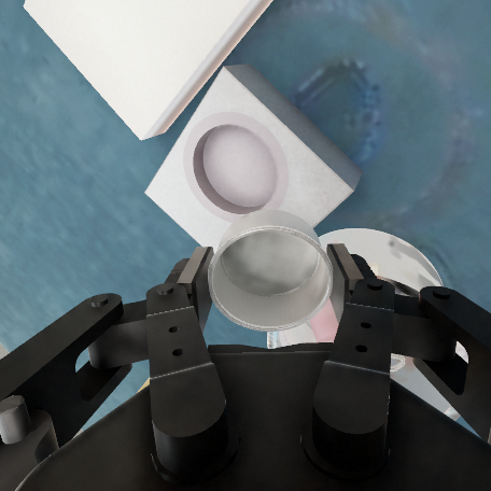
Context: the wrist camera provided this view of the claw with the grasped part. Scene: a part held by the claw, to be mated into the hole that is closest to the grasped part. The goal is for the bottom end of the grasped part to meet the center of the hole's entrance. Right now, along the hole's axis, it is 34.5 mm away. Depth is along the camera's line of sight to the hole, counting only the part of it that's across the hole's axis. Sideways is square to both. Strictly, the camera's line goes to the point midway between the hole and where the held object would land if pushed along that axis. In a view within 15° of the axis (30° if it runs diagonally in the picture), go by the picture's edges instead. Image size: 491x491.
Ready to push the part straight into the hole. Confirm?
No. Tilt the part's tail end 15° up in the image and 15° away from the camera, pivoting on its leading end. Move the part 42.0 mm up in the image and 3.9 mm away from the camera. Then slide it straight in.
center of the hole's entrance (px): x=233, y=171
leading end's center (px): x=269, y=255
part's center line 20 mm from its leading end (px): x=270, y=281
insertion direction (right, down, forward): [0.35, -0.40, 0.84]
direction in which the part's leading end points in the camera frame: [-0.01, -0.43, 0.90]
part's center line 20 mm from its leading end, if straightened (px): x=252, y=279
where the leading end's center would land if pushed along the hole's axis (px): x=292, y=223
